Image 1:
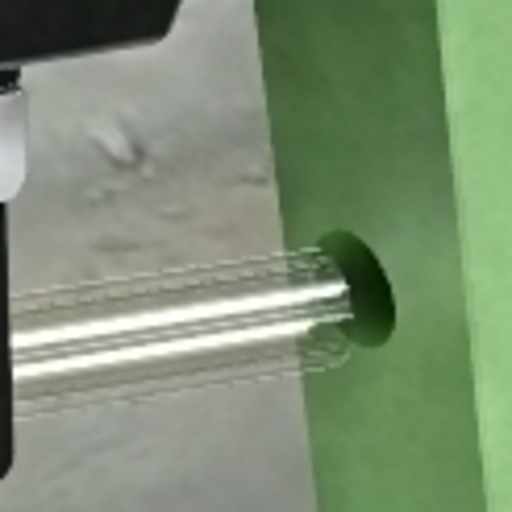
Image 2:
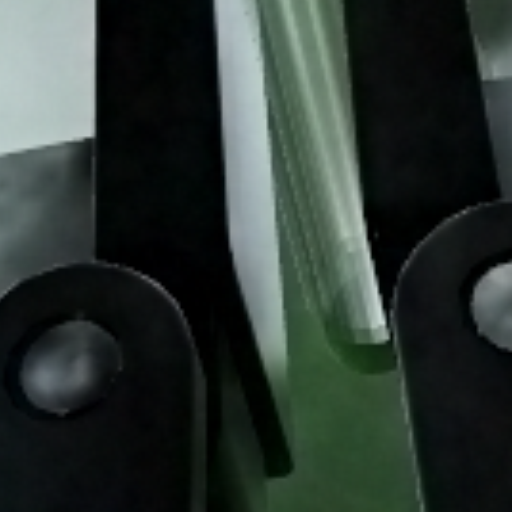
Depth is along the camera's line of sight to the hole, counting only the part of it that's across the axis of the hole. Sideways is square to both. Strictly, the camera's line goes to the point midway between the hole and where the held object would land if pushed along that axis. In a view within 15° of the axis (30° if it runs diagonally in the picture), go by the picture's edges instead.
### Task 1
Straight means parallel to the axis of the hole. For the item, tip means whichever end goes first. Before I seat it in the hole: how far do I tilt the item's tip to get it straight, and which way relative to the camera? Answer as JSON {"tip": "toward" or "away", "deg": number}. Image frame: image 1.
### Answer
{"tip": "away", "deg": 8}
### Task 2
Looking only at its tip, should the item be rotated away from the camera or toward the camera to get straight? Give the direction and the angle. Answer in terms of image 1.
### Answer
Away from the camera, 8°
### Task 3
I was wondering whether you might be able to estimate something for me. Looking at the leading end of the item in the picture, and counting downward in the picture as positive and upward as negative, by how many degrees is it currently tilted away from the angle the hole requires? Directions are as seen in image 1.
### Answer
+14°
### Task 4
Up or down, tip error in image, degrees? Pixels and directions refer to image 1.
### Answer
Down 14°
